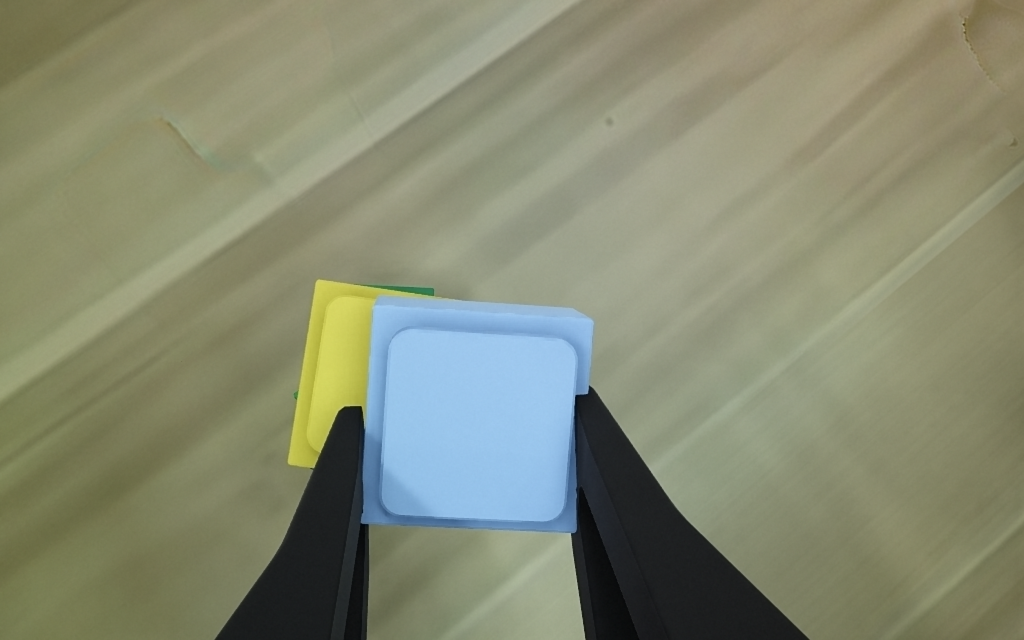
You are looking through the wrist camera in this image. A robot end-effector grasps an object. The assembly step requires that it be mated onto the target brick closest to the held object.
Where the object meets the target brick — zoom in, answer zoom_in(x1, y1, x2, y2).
zoom_in(220, 150, 690, 620)
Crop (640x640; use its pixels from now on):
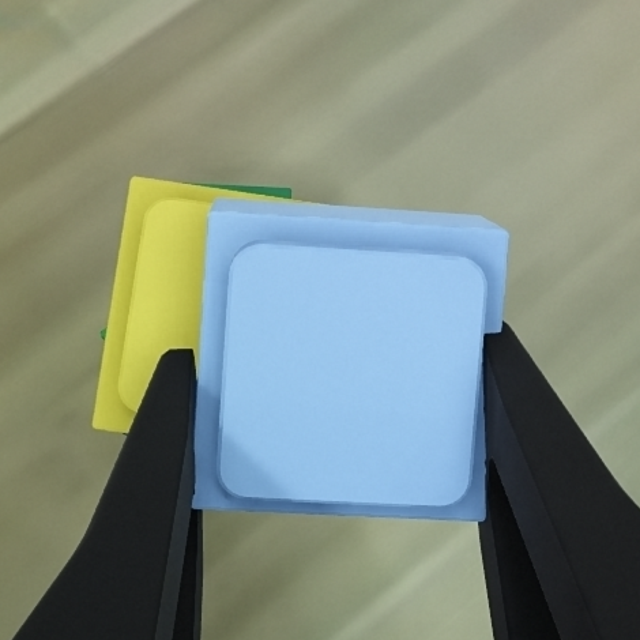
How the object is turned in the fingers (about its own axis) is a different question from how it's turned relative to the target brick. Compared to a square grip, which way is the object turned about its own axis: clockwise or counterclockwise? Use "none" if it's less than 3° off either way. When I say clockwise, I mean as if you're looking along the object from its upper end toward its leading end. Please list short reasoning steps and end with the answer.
Across its leading end, its midline runs from (205, 330) to (471, 346)
Square in the fingers, that would run from (205, 344) to (472, 333)
So it's rolled about 6° clockwise
So: clockwise
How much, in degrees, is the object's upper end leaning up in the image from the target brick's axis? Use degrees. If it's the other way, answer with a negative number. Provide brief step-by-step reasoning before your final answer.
Leading end at (339, 338)
20 mm back along its center line: (350, 371)
If it were straight, that would be at (359, 329)
The difference has a component of 41.5 px down in the image
At about 9.54 px/mm, that's 41.5 / 9.54 = 4.4 mm
Its upper end leans asin(4.4 / 20) = 13° that way, so its leading end points up in the image
So: -13
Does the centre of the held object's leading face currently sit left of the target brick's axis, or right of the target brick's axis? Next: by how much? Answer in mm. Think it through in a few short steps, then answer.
Leading end at (339, 338), target brick at (239, 315)
Gap along the axis ≈ 5.4 mm
Pushed straight on, it lands at (335, 340)
Its miss has a component of 95.9 px right
Scale that way ≈ 8.17 px/mm
Offset = 95.9 / 8.17 = 11.7 mm
So: 11.7 mm right
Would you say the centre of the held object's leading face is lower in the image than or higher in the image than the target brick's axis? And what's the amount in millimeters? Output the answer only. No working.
3.1 mm lower
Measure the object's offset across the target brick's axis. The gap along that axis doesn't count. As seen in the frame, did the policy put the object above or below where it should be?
Below
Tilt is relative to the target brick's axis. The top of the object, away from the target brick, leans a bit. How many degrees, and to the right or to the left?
2° to the left
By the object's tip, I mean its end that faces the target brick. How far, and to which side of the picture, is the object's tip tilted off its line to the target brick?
2° to the right
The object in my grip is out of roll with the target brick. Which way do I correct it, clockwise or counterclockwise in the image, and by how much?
Clockwise, by 4°.
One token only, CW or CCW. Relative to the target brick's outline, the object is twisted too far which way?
CCW
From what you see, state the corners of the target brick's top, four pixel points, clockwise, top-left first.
(146, 192), (361, 223), (333, 438), (112, 410)
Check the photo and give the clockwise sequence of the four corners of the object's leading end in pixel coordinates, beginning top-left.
(214, 196), (482, 214), (461, 475), (197, 462)
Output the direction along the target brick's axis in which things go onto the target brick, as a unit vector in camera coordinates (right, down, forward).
[-0.14, 0.12, 0.98]
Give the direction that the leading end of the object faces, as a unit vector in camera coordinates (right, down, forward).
[-0.10, -0.10, 0.99]
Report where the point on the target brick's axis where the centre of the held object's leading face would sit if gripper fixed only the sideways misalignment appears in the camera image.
(241, 312)
